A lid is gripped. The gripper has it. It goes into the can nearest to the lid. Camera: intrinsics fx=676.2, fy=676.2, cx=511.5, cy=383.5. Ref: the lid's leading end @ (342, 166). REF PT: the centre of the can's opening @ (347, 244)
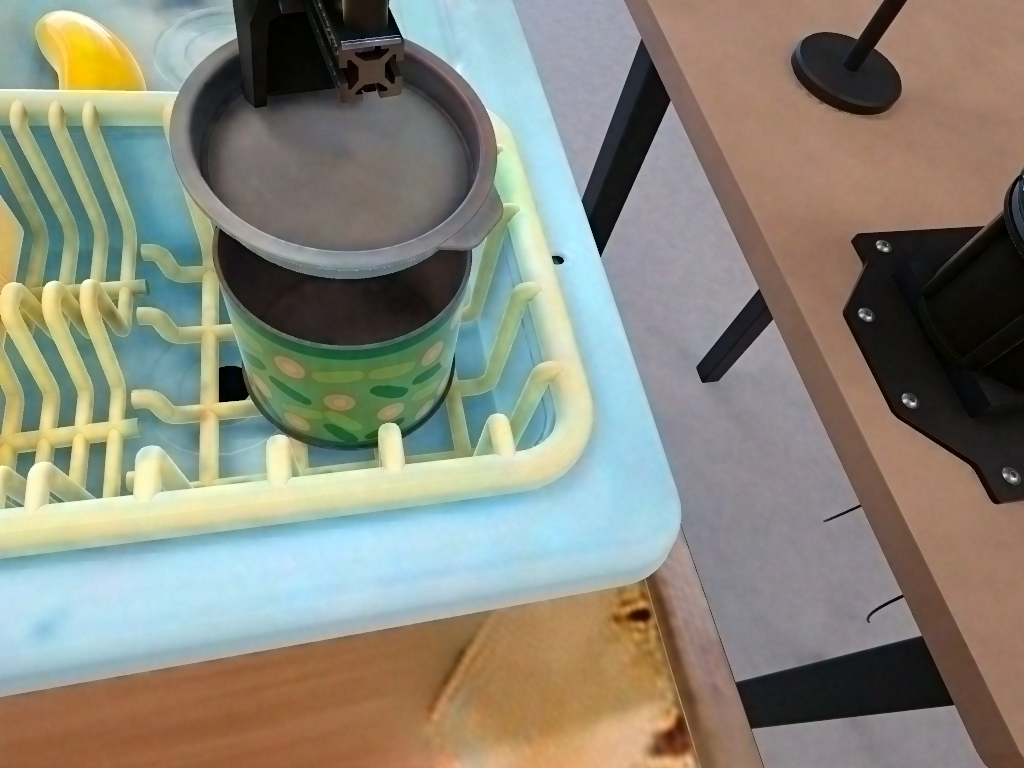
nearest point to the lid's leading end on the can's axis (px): (343, 165)
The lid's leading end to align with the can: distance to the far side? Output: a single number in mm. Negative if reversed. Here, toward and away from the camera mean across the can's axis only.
0.3
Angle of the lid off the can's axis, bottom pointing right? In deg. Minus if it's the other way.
0
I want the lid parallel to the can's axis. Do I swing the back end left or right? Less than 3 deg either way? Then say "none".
none
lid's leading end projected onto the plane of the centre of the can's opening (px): (346, 245)
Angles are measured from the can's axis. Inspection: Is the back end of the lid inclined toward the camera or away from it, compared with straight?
The back end is inclined 5° toward the camera.
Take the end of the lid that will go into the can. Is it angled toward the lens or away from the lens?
Away from the lens
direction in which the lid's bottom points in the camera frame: [-0.20, 0.41, 0.89]
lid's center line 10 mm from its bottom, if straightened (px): (340, 129)
